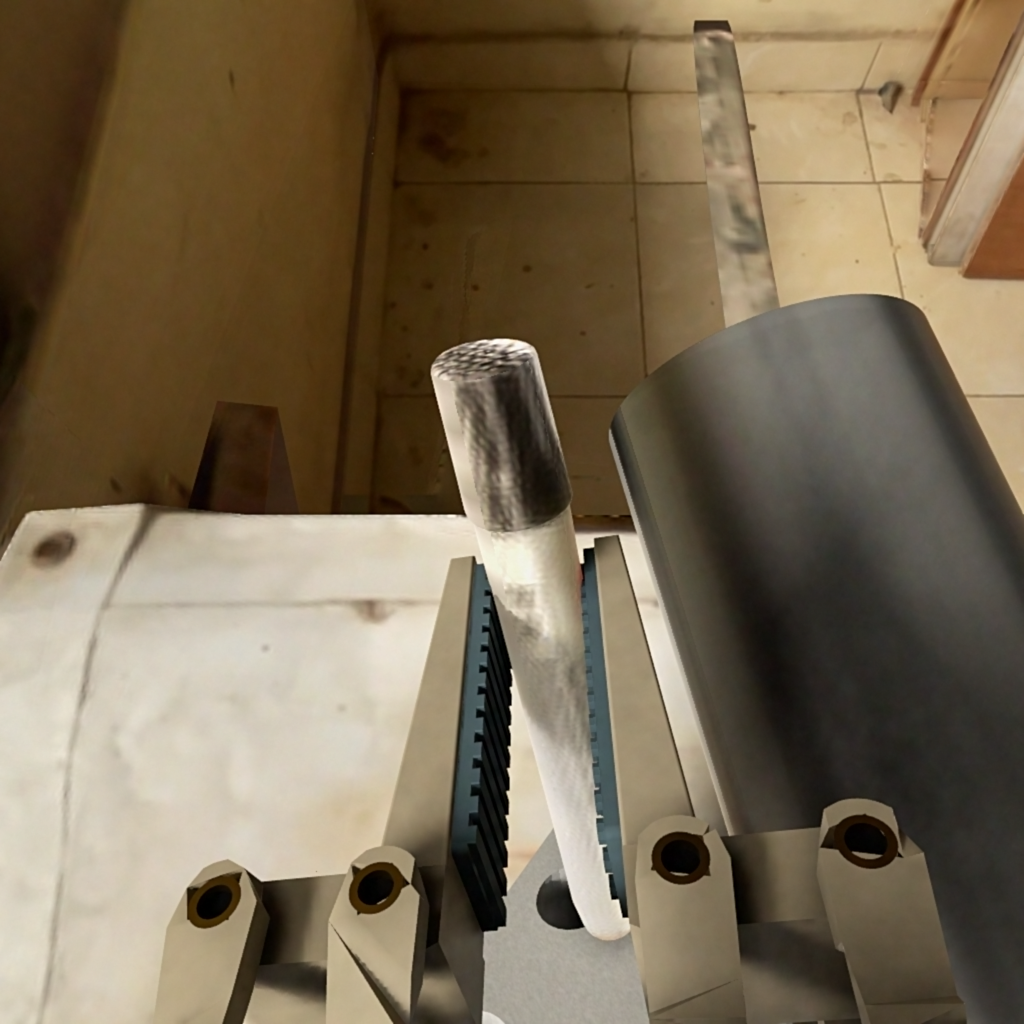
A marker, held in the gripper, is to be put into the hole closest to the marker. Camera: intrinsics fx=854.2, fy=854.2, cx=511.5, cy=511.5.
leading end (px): (609, 914)
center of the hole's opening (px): (571, 897)
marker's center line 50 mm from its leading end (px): (577, 772)
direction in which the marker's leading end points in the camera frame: [0.19, 0.82, 0.54]
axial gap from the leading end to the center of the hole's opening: 3.8 mm
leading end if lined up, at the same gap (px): (569, 885)
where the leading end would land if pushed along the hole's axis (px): (611, 926)
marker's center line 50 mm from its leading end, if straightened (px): (581, 740)
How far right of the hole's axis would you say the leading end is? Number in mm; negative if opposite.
8.1
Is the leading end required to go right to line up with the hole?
no
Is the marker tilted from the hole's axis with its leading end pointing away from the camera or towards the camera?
away
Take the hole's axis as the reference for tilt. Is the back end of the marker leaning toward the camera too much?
Yes
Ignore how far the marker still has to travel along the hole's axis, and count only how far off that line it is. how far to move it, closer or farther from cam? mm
farther, 10.1 mm
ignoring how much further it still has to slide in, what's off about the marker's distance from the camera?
it's too close
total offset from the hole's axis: 13.0 mm
